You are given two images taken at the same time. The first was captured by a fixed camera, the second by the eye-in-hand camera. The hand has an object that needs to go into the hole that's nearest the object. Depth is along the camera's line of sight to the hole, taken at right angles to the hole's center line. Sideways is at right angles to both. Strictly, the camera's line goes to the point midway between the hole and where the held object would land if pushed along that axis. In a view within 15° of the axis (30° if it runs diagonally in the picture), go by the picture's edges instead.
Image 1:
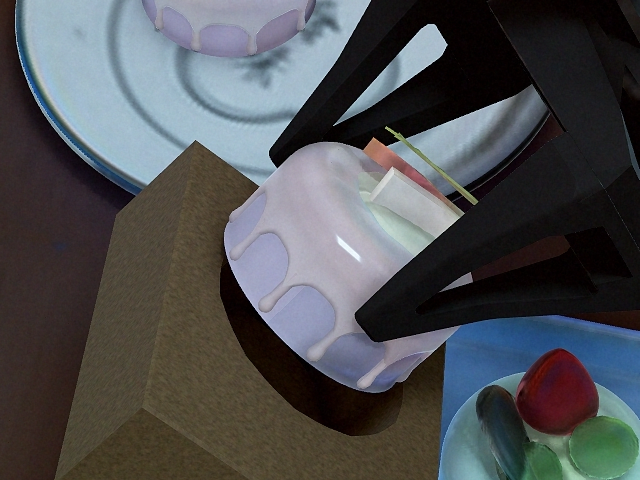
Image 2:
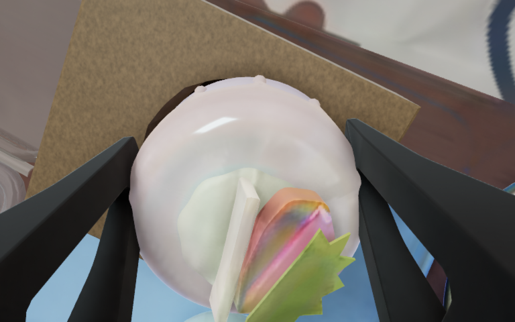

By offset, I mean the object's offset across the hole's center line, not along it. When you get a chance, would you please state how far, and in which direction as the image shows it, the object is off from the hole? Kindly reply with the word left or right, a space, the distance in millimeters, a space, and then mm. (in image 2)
right 5.3 mm

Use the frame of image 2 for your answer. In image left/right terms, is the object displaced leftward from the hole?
No

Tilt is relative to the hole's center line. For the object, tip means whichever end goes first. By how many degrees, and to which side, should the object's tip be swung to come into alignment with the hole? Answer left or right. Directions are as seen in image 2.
8 degrees, right

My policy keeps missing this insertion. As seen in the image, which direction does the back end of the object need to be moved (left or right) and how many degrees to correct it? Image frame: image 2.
Left, 8 degrees

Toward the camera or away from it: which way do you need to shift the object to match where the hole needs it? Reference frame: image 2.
Away
